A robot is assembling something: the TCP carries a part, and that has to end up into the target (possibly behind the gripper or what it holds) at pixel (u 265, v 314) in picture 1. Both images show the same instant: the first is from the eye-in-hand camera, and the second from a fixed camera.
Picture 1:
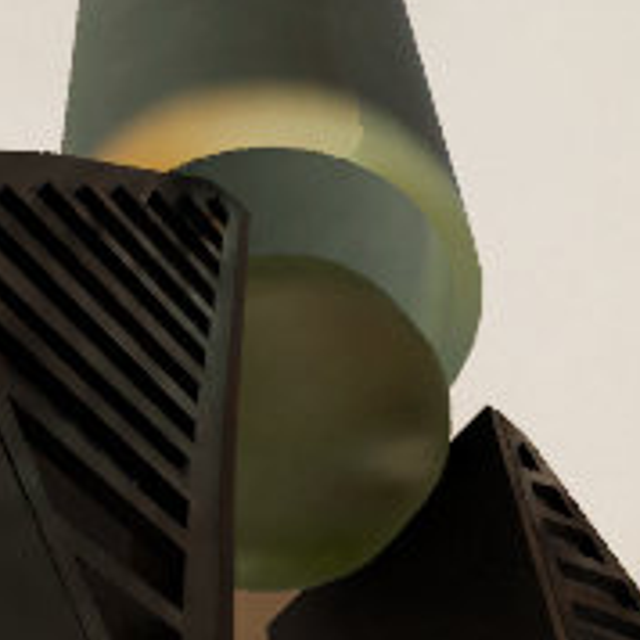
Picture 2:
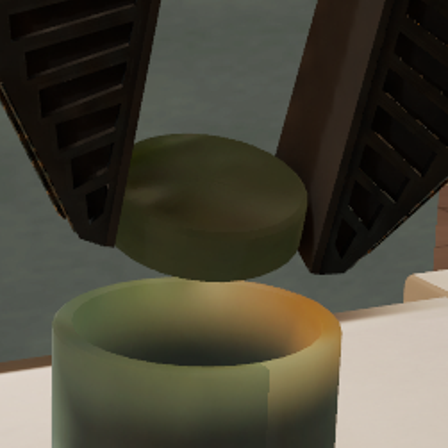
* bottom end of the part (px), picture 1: [271, 407]
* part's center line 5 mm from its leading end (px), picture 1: [285, 432]
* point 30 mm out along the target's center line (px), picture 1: [285, 557]
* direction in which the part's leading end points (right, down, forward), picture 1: [-0.23, -0.30, 0.93]
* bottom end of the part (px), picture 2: [201, 226]
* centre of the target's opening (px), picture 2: [198, 320]
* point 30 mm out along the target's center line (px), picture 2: [205, 95]
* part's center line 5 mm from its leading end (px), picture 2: [205, 193]
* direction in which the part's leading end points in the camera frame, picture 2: [-0.15, 0.86, 0.49]
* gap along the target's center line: 13 mm
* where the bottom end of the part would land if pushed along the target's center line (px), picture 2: [197, 319]
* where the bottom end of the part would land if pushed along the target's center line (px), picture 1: [263, 315]
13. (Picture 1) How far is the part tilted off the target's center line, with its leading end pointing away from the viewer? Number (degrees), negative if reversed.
14
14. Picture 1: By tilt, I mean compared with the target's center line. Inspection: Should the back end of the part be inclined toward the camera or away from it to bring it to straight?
The back end should be inclined 14° away from the camera.
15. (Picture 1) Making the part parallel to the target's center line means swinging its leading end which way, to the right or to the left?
right
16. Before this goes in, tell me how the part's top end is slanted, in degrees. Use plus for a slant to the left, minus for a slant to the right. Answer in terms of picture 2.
-5°
